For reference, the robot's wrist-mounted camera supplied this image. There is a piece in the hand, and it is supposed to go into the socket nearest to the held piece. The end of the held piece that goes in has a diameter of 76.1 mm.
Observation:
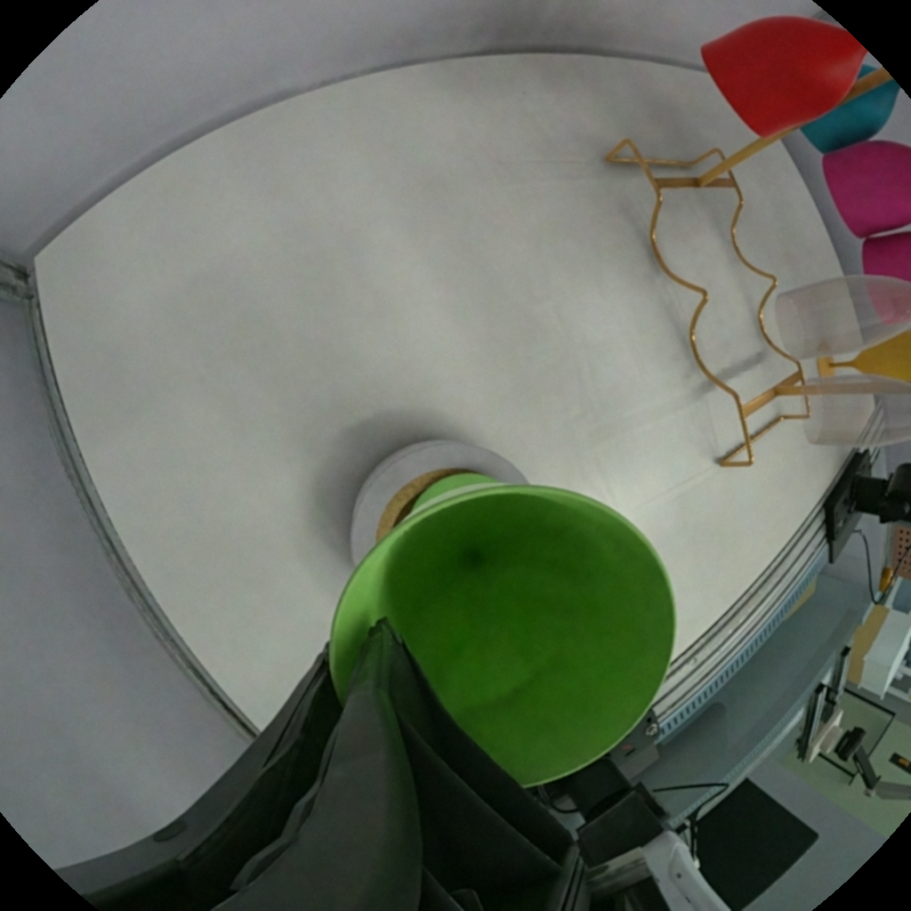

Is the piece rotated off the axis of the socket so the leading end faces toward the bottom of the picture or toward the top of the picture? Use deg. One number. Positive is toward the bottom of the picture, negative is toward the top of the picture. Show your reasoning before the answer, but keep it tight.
Leading end at [468, 534]
50 mm back along its center line: [474, 552]
If it were straight, that would be at [492, 559]
The difference has a component of 7.8 px toward the top of the picture
At about 1.86 px/mm, that's 7.8 / 1.86 = 4.2 mm
Its back end leans asin(4.2 / 50) = 5° that way, so its leading end points toward the bottom of the picture
=> +5
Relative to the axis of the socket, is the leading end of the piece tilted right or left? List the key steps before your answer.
Leading end at [468, 534]
50 mm back along its center line: [474, 552]
If it were straight, that would be at [492, 559]
The difference has a component of 17.8 px left
At about 1.91 px/mm, that's 17.8 / 1.91 = 9.3 mm
Its back end leans asin(9.3 / 50) = 11° that way, so its leading end points right
=> right
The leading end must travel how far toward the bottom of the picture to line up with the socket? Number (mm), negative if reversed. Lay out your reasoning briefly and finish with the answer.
Leading end at [468, 534], socket at [452, 543]
Gap along the axis ≈ 9.1 mm
Pushed straight in, it lands at [464, 530]
Its miss has a component of 12.2 px toward the top of the picture
Scale that way ≈ 1.48 px/mm
Offset = 12.2 / 1.48 = 8.2 mm
=> +8.2
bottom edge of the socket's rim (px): [452, 599]
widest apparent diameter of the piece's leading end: 121 px
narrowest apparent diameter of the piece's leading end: 117 px
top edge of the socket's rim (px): [452, 482]
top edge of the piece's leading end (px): [468, 473]
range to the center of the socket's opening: 25.9 cm
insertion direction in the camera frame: [-0.22, -0.07, 0.97]
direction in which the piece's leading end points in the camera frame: [-0.04, 0.01, 1.00]
